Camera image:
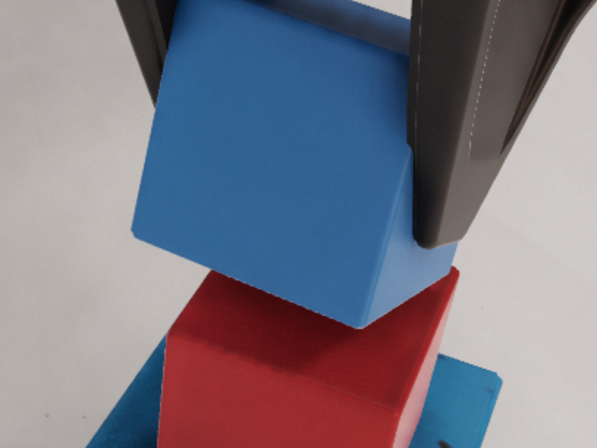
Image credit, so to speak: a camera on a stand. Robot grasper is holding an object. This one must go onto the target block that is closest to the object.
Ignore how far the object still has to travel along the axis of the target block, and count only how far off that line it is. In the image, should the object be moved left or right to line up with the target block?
Right

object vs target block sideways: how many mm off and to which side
3.8 mm, left

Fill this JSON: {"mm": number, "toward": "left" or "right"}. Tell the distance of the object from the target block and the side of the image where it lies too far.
{"mm": 3.8, "toward": "left"}

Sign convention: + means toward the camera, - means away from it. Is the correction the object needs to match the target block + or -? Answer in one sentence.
The correction is -.

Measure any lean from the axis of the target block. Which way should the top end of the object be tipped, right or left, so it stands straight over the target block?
It should be tipped left.

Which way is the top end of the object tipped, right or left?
It's tipped right.

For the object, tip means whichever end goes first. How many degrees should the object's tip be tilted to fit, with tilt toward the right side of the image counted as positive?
4°

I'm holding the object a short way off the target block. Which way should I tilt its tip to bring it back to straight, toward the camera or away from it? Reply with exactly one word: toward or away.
away

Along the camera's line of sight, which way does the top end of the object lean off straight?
Away from the camera

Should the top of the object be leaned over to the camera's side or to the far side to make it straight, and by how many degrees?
To the camera's side, 20 degrees.

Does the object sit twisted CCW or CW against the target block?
It sits twisted 10° CW.

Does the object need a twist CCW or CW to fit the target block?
It needs a 10° twist CCW.
